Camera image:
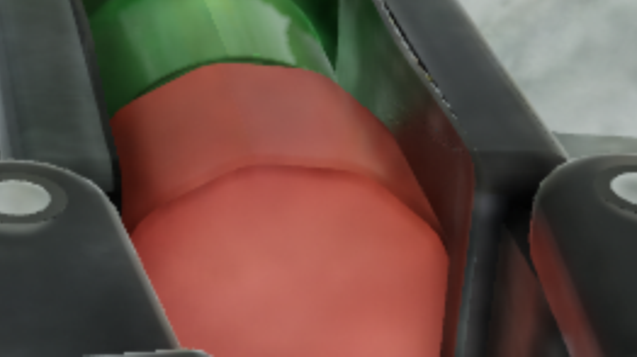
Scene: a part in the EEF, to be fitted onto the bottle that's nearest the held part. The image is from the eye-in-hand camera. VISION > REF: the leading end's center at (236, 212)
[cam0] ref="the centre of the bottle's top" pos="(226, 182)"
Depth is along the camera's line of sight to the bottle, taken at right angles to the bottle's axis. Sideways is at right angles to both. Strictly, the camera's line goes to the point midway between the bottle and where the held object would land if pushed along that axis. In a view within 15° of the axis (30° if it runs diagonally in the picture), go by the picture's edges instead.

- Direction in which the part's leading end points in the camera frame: [-0.03, -0.33, 0.94]
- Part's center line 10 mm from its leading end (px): (265, 287)
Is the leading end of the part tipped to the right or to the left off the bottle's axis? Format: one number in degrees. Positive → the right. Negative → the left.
+1
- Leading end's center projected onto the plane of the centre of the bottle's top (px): (226, 185)
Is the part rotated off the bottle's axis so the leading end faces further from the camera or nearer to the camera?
Further
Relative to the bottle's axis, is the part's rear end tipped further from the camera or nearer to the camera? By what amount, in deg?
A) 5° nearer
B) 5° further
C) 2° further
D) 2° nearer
A
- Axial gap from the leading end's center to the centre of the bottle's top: 3 mm
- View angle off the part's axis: 31°
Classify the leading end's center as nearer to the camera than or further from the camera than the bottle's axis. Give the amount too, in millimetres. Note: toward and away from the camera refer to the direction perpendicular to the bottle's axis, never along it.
0 mm
